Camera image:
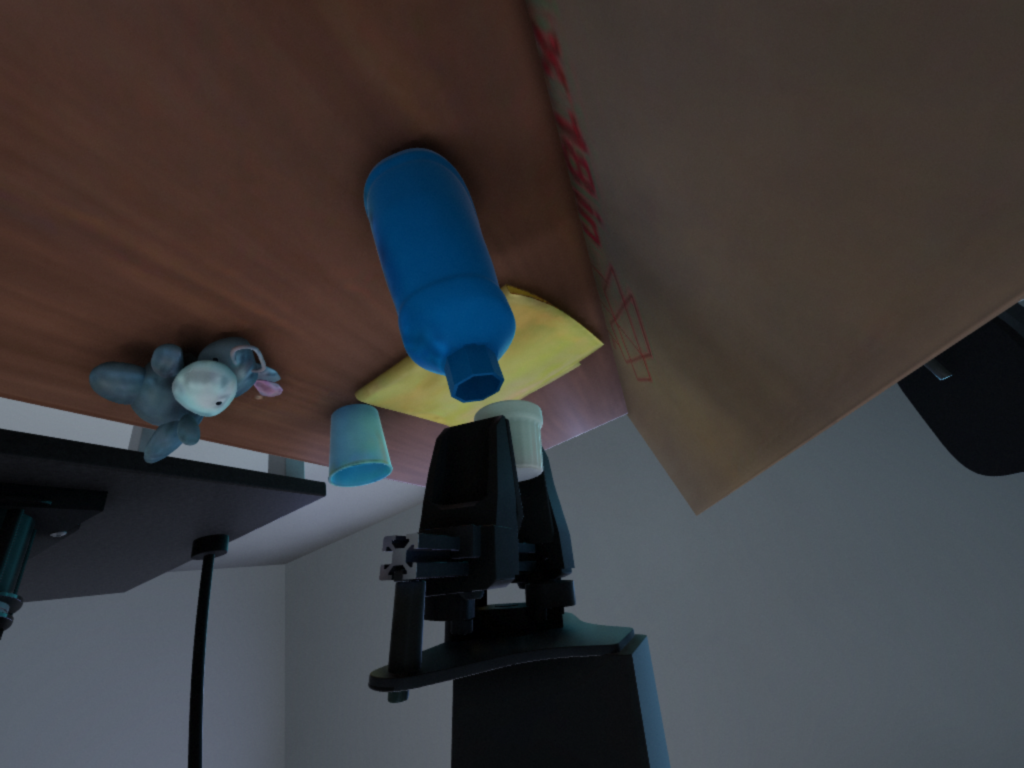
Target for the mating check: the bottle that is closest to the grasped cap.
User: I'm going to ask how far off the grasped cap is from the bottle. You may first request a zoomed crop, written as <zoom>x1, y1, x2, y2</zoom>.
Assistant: <zoom>440, 320, 610, 490</zoom>
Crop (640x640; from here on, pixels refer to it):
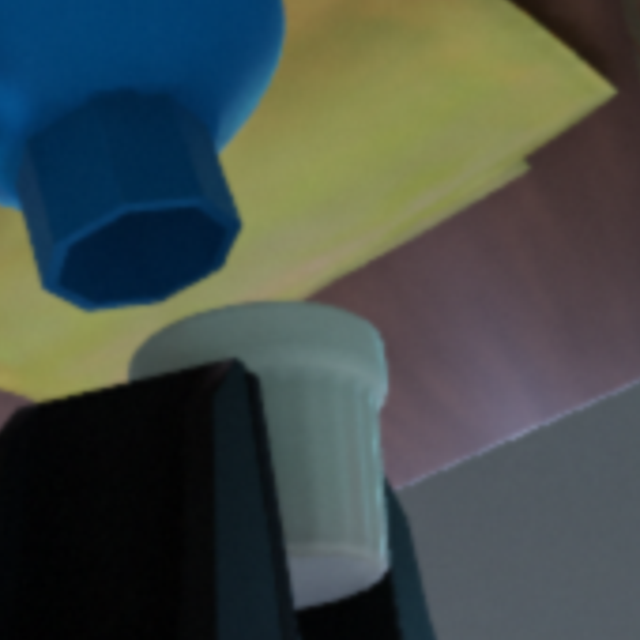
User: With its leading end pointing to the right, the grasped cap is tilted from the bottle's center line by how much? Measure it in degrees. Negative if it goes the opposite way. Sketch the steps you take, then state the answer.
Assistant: Leading end at (254, 354)
10 mm back along its center line: (265, 446)
If it were straight, that would be at (284, 442)
The difference has a component of 20.0 px to the left
At about 10.22 px/mm, that's 20.0 / 10.22 = 2.0 mm
Its back end leans asin(2.0 / 10) = 12° that way, so its leading end points to the right
=> 12
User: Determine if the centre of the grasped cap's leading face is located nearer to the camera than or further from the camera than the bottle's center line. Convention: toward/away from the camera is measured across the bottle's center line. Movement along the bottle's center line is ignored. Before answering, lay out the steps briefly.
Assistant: Leading end at (254, 354), bottle at (142, 257)
Gap along the axis ≈ 9.9 mm
Pushed straight on, it lands at (226, 273)
Its miss has a component of 41.2 px further from the camera
Scale that way ≈ 4.76 px/mm
Offset = 41.2 / 4.76 = 8.7 mm
=> further
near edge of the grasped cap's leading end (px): (239, 298)
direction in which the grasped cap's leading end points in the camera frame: [-0.11, -0.87, 0.49]
